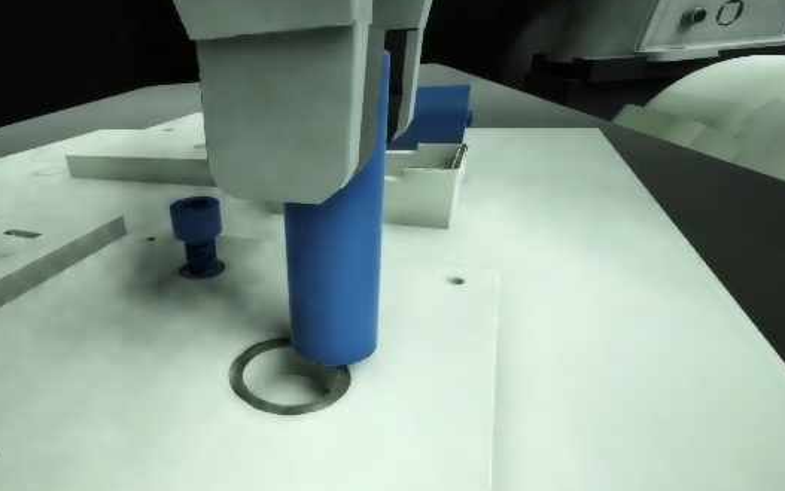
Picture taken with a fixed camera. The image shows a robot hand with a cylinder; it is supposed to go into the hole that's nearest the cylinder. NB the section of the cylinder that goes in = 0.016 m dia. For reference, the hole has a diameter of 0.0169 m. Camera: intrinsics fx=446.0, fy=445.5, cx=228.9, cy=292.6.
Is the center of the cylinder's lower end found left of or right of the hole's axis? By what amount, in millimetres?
8 mm right

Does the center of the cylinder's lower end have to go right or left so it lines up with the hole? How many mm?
8 mm left

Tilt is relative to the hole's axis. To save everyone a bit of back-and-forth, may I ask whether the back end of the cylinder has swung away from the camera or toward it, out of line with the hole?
Away

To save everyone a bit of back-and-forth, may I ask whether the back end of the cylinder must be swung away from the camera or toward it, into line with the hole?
Toward

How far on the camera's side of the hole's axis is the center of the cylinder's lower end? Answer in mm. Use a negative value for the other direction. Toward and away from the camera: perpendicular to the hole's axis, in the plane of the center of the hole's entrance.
-8

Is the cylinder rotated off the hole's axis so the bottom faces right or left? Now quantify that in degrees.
1° right
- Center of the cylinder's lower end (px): (333, 342)
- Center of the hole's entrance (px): (289, 371)
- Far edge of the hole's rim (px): (291, 343)
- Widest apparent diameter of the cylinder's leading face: 86 px
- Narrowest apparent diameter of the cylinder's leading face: 46 px
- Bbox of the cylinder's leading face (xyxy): [291, 321, 377, 367]
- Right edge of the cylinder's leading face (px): (377, 342)
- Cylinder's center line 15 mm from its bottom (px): (333, 271)
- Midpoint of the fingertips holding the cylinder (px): (328, 170)
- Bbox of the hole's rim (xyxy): [242, 343, 337, 405]
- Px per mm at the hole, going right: 5.5
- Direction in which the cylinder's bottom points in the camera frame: [0.11, 0.89, 0.45]
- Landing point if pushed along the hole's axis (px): (333, 347)
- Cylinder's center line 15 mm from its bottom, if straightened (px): (335, 273)
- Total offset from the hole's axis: 11 mm
